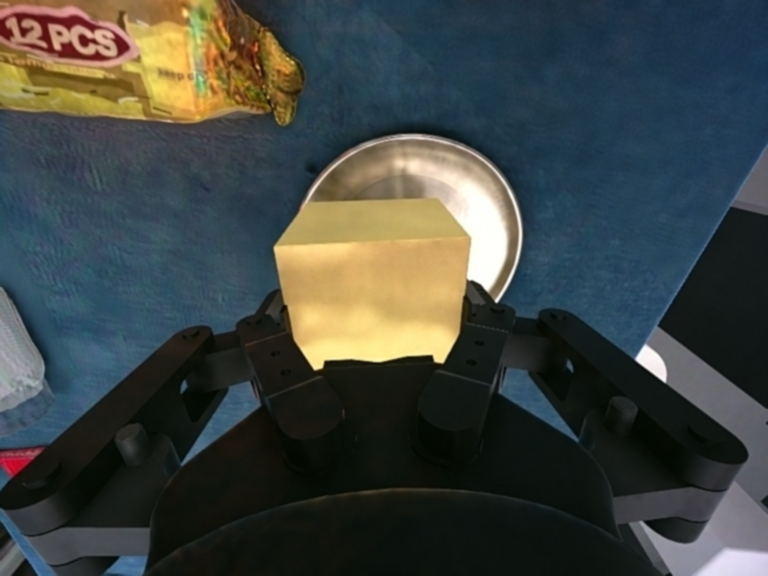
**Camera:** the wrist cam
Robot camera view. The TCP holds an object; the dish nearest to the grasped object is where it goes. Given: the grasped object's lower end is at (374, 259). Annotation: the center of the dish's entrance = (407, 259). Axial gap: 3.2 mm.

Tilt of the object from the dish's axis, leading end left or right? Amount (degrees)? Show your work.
Leading end at (374, 259)
50 mm back along its center line: (377, 302)
If it were straight, that would be at (370, 301)
The difference has a component of 7.1 px right
At about 2.22 px/mm, that's 7.1 / 2.22 = 3.2 mm
Its back end leans asin(3.2 / 50) = 4° that way, so its leading end points left
Answer: Left, 4°
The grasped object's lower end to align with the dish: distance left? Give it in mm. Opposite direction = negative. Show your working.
Leading end at (374, 259), dish at (407, 259)
Gap along the axis ≈ 3.2 mm
Pushed straight in, it lands at (375, 257)
Its miss has a component of 32.2 px left
Scale that way ≈ 1.67 px/mm
Offset = 32.2 / 1.67 = 19.3 mm
Answer: -19.3
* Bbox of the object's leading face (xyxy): [305, 197, 438, 313]
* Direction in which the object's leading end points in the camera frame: [-0.05, -0.46, 0.89]
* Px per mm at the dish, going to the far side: 1.6
